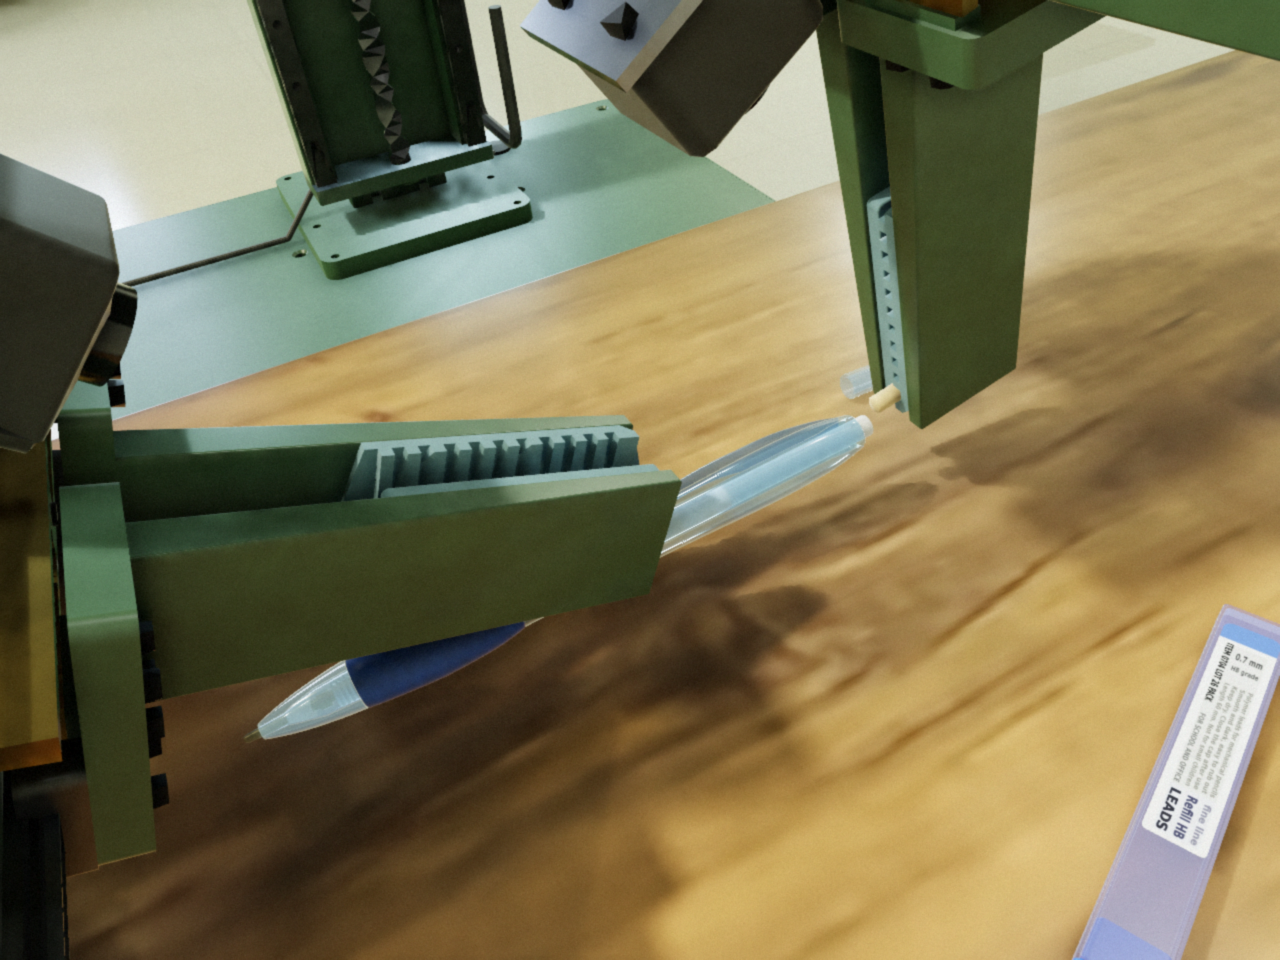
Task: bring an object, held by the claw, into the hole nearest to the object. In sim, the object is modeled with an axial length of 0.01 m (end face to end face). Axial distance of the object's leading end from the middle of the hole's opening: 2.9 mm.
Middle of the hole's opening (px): [866, 424]
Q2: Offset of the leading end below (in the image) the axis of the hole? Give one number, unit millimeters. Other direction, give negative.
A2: -2.7
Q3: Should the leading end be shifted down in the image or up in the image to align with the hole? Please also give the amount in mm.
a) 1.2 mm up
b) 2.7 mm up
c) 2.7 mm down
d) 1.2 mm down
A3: c
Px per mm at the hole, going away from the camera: 2.4
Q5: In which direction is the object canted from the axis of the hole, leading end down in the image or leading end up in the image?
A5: Down
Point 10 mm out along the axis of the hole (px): [908, 403]
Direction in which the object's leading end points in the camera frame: [-0.84, 0.51, -0.18]
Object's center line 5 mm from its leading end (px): [894, 392]
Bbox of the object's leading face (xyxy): [867, 397, 879, 413]
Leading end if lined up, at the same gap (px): [879, 418]
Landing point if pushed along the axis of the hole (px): [861, 411]
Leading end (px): [873, 405]
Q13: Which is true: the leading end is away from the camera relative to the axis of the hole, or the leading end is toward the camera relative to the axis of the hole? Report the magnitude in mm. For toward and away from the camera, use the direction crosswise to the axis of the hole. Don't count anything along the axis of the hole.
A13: Toward, 0.5 mm
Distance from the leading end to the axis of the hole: 2.7 mm
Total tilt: 6°
